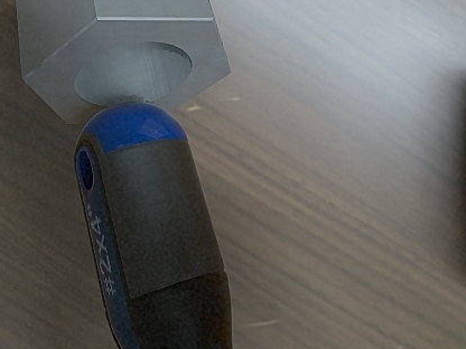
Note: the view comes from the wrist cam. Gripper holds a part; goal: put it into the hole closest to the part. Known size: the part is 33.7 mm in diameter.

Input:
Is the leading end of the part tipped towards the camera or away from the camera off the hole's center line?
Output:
towards

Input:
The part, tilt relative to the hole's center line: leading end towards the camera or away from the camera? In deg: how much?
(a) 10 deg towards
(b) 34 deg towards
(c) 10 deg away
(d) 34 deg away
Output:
a

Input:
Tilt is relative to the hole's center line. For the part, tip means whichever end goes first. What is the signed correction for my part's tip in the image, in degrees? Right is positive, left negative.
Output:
3°

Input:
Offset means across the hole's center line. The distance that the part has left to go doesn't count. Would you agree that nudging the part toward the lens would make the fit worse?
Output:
No

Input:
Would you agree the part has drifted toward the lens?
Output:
No

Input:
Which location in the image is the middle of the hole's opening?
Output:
(134,76)

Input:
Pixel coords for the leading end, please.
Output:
(120,108)

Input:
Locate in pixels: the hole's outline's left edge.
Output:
(74,88)

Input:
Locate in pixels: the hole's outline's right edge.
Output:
(192,65)

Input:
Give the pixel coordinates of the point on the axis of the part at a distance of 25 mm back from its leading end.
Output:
(140,189)

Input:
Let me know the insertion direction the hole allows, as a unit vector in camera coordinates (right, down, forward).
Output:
[-0.23, -0.80, 0.55]

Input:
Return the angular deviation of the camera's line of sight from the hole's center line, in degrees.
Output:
59

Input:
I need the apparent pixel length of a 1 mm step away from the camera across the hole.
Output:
1.7

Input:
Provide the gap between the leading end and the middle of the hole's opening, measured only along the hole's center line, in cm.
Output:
0.88

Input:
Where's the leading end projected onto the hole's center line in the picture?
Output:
(139,101)

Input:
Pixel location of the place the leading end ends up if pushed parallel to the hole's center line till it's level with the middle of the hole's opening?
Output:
(116,83)
